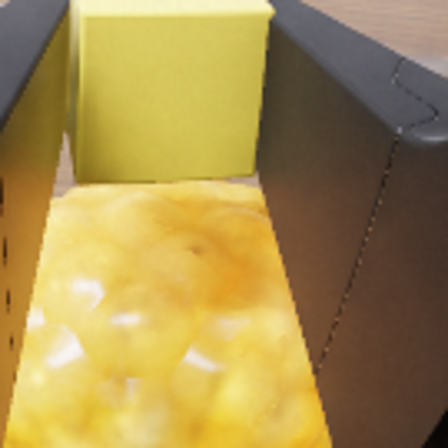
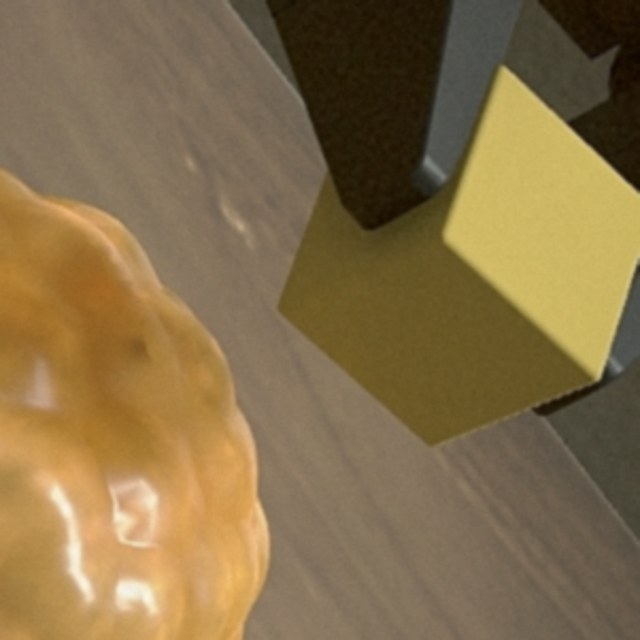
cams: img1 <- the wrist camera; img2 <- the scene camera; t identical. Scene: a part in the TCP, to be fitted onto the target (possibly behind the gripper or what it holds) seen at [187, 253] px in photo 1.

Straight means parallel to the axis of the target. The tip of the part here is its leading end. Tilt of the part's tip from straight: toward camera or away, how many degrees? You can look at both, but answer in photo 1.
Toward, 7°
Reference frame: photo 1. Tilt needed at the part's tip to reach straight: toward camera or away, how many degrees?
Away, 7°
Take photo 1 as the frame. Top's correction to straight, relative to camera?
7° toward the camera.
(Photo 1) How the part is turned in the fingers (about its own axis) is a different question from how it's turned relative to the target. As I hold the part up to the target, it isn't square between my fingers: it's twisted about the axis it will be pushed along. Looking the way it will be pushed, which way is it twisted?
Counterclockwise
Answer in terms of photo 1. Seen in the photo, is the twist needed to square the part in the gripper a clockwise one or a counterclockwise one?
It's a clockwise twist.
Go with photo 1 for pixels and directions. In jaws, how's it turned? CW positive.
-6°
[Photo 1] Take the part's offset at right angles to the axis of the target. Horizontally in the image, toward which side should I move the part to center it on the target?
The right.
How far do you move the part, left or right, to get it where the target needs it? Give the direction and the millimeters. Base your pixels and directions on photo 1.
7.6 mm right
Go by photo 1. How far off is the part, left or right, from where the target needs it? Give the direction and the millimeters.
7.6 mm left
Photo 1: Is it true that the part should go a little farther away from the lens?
Yes
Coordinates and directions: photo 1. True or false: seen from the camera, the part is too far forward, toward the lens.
True
